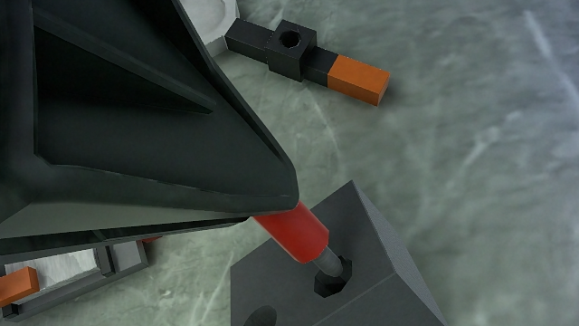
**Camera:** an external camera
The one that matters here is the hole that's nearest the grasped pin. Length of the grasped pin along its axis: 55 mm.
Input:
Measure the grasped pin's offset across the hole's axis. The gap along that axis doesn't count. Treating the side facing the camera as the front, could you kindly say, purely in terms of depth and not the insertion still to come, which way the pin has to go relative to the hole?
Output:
Toward the back
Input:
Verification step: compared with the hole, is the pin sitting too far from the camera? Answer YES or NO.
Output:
NO
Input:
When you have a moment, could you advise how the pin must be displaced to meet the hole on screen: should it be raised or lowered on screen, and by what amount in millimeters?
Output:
Lowered, 2.0 mm
